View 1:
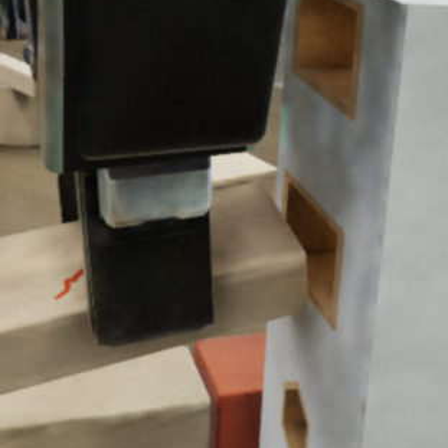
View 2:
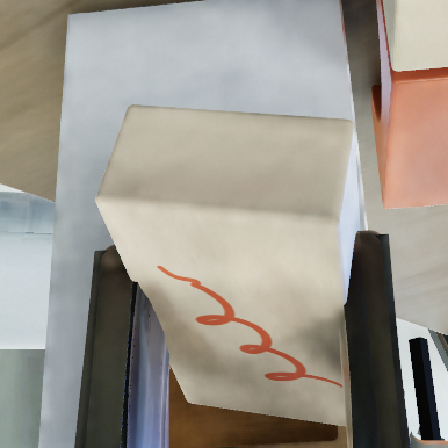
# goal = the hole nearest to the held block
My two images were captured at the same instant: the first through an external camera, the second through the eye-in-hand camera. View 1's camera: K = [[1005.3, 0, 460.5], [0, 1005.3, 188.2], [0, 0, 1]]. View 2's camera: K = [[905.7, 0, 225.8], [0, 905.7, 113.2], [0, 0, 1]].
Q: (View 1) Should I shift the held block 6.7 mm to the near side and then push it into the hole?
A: Not yet. Tilt the held block's back end 10 deg toward the top of the picture and 4 deg to the near side, pivoting on its leading end. Turn it 12 deg counterclockwise, as seen from its back end. Then make that move, and push it straight in.
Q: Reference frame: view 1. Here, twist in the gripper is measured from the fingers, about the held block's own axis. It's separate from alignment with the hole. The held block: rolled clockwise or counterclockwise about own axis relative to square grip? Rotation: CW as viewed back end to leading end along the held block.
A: clockwise
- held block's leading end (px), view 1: (285, 243)
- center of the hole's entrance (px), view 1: (308, 245)
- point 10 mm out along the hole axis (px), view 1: (261, 248)
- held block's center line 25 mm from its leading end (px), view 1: (166, 272)
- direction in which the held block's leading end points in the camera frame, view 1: [0.89, -0.21, 0.41]
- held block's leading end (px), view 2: (277, 372)
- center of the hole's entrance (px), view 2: (242, 391)
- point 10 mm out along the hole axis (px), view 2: (234, 377)
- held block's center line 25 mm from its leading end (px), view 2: (259, 301)
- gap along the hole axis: 2.9 mm
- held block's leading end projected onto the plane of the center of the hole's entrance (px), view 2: (279, 376)
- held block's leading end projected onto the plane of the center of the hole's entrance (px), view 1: (298, 242)
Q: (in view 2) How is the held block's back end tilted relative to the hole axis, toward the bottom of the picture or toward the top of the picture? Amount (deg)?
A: 10 deg up
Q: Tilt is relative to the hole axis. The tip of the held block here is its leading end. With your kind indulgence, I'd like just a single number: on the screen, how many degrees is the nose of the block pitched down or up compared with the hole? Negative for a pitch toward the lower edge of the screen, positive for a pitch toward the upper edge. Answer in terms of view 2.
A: -10°
